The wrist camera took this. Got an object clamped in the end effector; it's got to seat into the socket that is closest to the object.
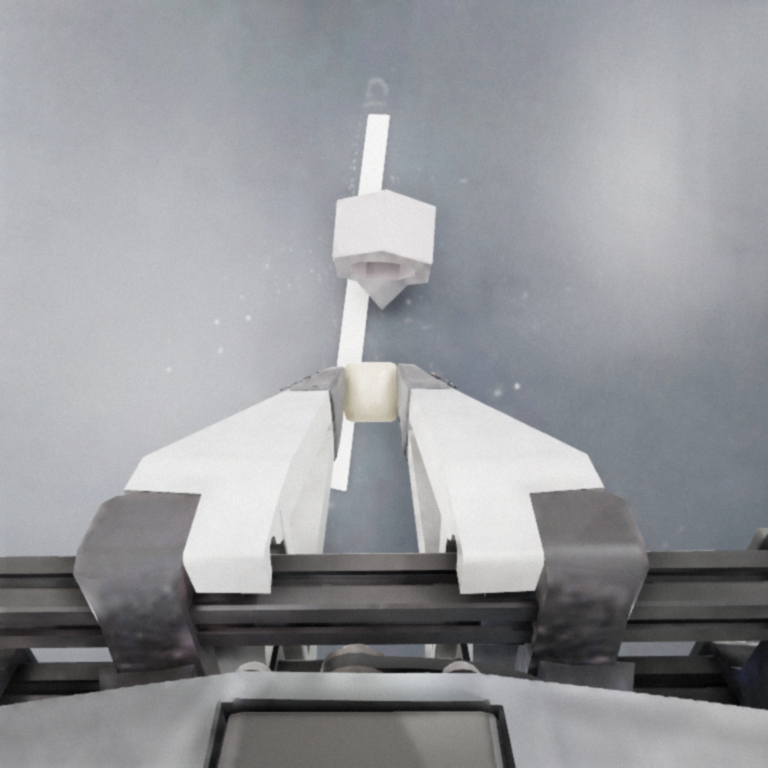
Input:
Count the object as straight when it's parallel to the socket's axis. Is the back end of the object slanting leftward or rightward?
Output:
It slants rightward.

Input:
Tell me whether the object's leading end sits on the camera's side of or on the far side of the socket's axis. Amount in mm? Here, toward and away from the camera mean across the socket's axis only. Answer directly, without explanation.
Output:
1.5 mm to the far side
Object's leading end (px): [370, 363]
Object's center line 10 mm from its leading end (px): [370, 396]
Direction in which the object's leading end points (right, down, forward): [-0.01, -0.98, 0.20]
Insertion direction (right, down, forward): [0.07, -0.99, 0.14]
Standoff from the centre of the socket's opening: 28.3 mm
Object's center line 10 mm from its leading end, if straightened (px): [368, 397]
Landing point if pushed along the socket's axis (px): [377, 272]
